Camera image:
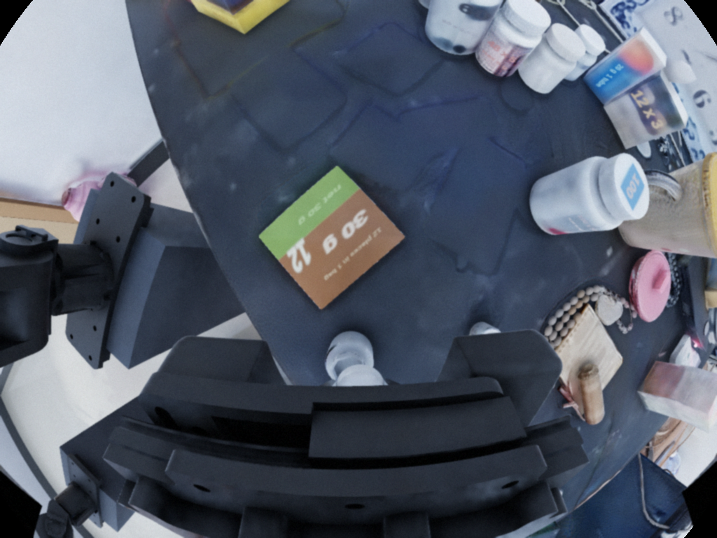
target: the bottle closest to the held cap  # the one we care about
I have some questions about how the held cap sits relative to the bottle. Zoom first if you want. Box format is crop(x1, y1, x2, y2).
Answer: crop(320, 320, 420, 420)
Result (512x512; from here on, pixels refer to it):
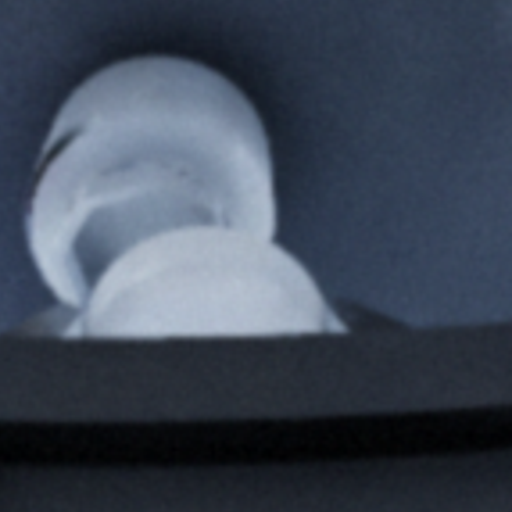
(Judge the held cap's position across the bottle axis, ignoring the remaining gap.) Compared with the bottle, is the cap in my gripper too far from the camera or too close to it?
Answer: It's too far from the camera.
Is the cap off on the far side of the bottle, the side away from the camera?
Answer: Yes
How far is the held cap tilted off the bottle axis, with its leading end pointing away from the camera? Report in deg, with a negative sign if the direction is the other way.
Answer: -1
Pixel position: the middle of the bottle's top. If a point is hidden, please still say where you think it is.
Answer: (143, 266)
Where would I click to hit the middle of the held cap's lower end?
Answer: (206, 332)
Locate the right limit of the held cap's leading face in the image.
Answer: (327, 337)
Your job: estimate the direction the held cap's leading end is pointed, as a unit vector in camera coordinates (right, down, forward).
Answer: [0.00, -0.05, 1.00]
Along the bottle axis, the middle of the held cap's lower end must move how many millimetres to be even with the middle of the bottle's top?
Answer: 13.3 mm
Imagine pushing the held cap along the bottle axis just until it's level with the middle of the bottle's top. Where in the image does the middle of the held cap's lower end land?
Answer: (206, 285)
